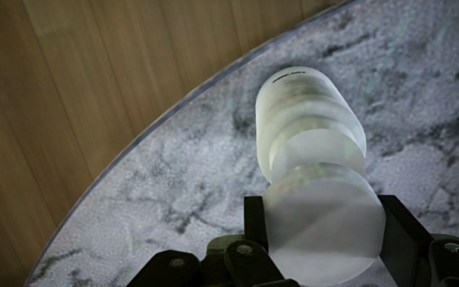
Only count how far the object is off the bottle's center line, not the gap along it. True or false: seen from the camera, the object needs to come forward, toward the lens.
True
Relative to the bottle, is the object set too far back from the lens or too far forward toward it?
Too far back from the lens, 6 mm.
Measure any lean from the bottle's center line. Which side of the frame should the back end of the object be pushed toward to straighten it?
Left
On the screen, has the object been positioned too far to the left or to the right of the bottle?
It has been positioned too far to the left.
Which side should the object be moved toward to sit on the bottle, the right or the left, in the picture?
right
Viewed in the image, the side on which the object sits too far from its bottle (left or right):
Left
